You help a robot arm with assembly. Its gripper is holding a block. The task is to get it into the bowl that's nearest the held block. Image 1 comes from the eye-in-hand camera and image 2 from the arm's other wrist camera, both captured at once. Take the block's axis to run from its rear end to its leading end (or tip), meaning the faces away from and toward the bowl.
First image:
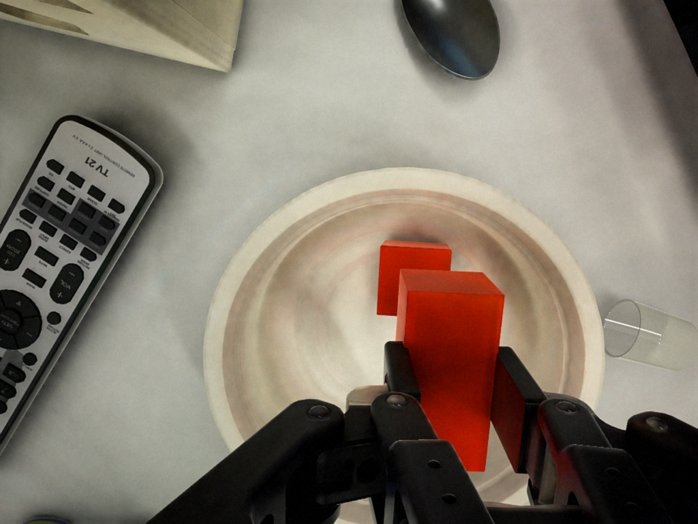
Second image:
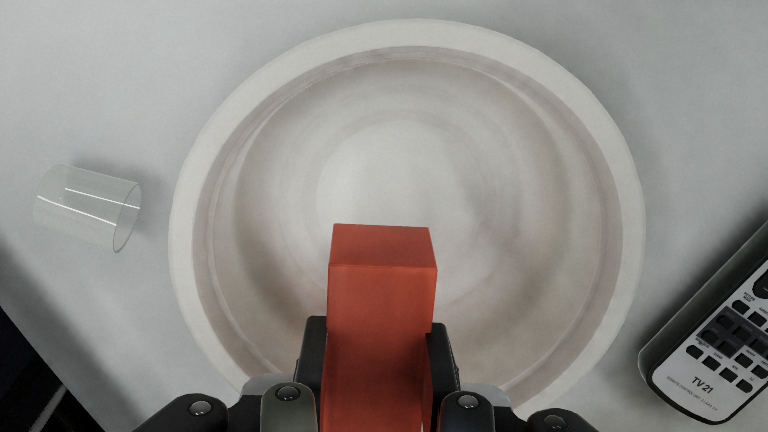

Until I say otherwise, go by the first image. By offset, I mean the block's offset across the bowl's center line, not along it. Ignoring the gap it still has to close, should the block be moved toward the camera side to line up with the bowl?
No
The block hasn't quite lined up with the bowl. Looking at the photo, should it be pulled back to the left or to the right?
It should be pulled back to the left.
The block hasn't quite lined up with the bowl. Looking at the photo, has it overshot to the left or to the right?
It has overshot to the right.
